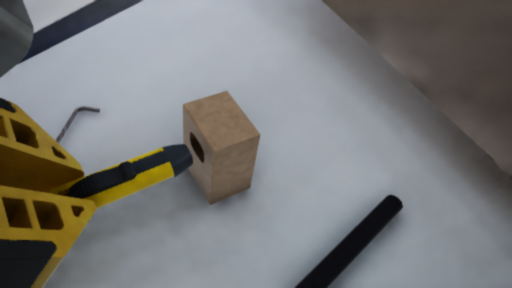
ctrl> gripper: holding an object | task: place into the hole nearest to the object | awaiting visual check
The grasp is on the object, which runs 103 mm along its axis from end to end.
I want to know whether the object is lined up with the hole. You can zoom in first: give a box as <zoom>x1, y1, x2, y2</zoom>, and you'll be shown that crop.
<zoom>60, 70, 240, 250</zoom>
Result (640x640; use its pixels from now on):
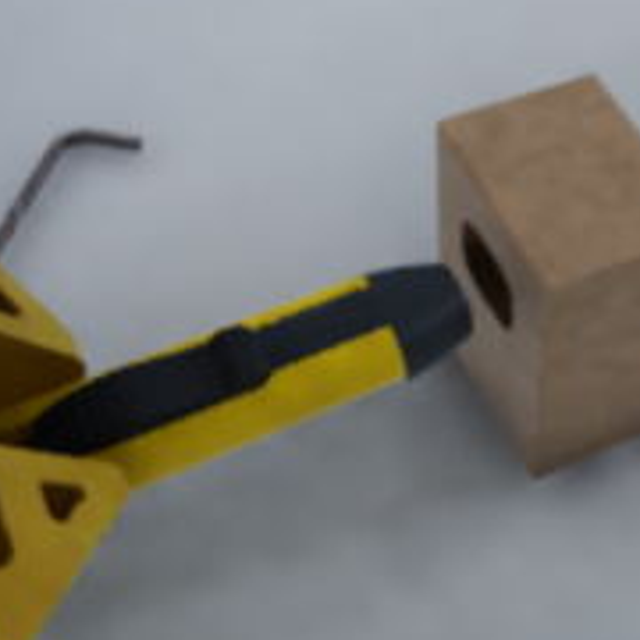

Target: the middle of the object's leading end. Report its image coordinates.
(460, 298)

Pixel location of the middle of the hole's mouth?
(486, 275)

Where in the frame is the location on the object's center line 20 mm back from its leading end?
(309, 358)

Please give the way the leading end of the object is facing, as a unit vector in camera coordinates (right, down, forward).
[0.87, -0.36, 0.33]

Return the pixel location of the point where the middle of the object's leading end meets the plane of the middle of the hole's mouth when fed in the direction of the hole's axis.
(508, 280)

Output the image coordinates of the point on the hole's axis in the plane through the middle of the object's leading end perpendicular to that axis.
(440, 291)

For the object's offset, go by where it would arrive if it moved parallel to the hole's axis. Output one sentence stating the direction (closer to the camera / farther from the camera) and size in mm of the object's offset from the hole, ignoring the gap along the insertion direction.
The object is 8.4 mm closer to the camera.

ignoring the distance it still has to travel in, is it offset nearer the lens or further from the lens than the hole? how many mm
nearer the lens, 8.4 mm

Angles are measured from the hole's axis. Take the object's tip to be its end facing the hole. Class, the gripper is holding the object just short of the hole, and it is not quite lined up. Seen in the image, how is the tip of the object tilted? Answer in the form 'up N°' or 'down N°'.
up 2°

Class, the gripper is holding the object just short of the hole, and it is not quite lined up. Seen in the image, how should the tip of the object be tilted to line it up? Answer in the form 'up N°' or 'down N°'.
down 2°

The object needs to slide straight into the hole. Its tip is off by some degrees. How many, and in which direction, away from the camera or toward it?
5 degrees, toward the camera.
